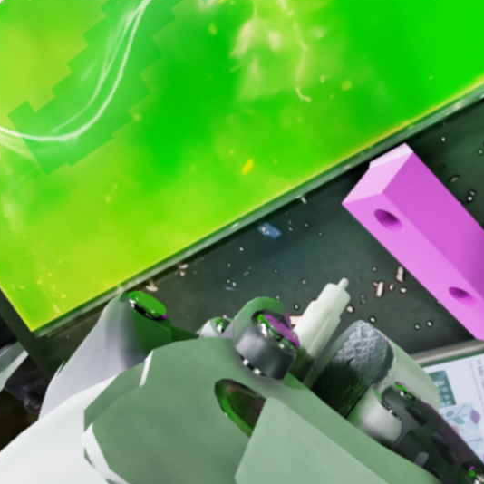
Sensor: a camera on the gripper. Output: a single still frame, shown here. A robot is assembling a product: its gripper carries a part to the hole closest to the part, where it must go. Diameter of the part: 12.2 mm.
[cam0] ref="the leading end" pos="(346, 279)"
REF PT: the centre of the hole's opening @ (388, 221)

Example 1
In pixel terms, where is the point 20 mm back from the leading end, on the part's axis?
(318, 322)

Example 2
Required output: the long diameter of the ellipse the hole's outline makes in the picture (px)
35 px

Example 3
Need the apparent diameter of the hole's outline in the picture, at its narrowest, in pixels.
15 px

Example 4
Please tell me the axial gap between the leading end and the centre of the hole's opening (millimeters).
27.9 mm

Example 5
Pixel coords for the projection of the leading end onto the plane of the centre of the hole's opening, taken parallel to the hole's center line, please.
(388, 223)

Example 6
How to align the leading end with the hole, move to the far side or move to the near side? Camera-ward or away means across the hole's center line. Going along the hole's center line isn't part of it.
near side

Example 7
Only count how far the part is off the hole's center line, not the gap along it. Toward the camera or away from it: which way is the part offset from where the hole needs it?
Away

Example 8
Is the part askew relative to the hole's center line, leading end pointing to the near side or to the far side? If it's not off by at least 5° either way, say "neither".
far side

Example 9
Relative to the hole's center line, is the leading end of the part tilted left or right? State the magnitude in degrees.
left, 3.7°

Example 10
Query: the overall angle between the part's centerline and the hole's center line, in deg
9.2°
